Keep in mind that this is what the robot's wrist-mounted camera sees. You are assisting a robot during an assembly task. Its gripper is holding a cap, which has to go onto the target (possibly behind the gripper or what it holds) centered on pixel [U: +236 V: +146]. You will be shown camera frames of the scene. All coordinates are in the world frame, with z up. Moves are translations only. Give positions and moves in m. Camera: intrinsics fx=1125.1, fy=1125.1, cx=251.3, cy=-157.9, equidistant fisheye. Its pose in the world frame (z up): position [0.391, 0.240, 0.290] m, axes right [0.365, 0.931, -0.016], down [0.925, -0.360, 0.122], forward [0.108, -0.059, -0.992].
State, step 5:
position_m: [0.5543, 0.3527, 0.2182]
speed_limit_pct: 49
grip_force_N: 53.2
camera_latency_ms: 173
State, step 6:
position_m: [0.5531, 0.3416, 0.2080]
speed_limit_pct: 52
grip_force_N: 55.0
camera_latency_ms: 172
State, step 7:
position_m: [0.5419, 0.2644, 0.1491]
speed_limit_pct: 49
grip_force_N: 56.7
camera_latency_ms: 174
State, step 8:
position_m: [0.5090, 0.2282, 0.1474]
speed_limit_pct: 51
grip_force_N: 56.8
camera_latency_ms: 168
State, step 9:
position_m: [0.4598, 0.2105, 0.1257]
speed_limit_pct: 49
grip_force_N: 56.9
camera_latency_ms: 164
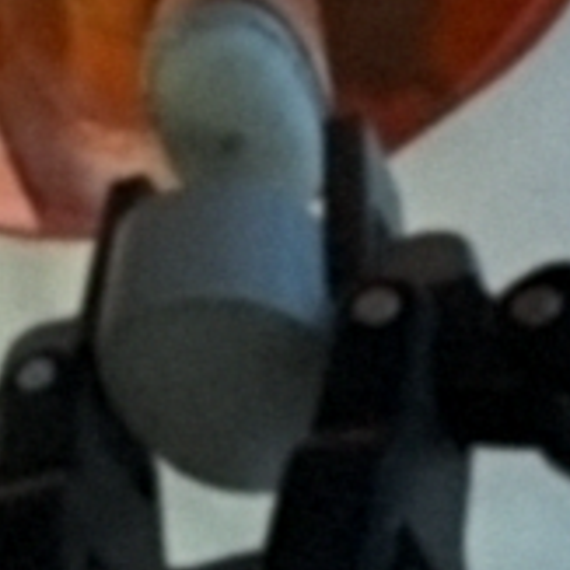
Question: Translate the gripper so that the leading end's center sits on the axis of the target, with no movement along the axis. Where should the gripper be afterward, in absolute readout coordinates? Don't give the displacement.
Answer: [0.4512, 0.2116, 0.1257]
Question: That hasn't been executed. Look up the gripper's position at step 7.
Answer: [0.5419, 0.2644, 0.1491]
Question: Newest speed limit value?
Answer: 49%
